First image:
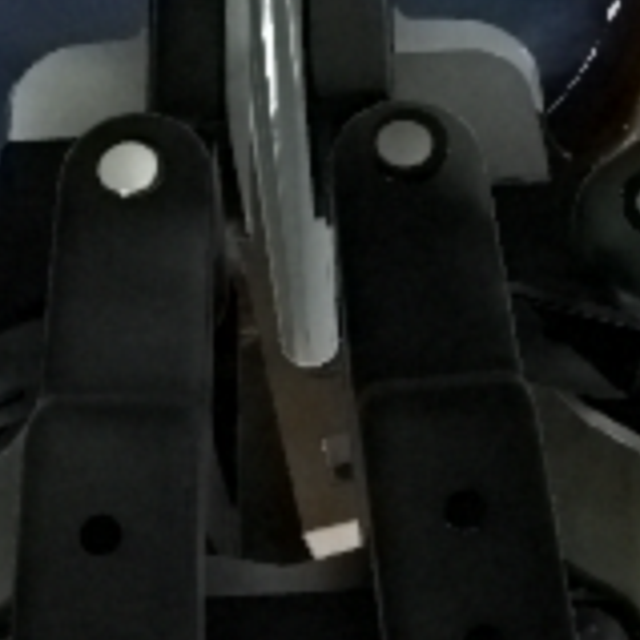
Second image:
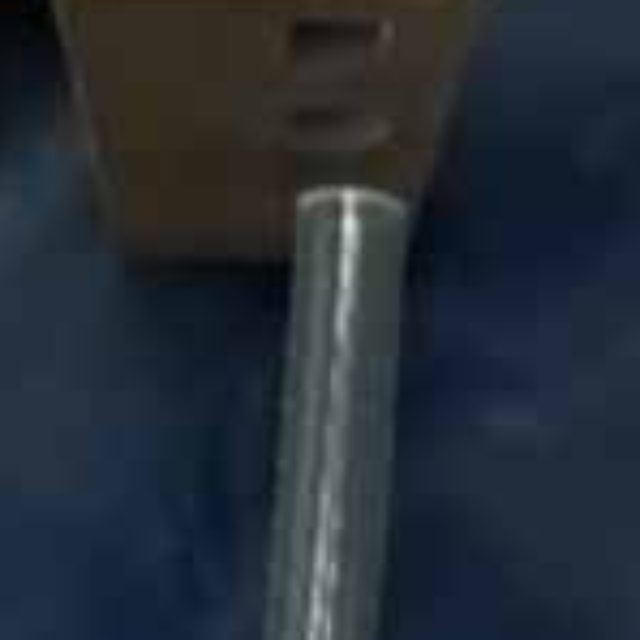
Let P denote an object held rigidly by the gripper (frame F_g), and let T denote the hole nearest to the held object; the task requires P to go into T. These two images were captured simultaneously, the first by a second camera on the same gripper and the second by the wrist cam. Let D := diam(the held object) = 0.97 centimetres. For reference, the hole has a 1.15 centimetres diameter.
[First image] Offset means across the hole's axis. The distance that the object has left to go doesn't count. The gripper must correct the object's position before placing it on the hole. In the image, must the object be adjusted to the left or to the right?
To the right

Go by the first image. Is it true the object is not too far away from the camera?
Yes

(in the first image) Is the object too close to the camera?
Yes.

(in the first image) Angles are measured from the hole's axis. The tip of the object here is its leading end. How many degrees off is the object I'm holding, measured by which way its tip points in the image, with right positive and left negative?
-4°

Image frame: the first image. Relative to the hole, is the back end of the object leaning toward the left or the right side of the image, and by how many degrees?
Toward the right side, 4 degrees

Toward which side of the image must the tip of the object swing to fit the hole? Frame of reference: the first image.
Right
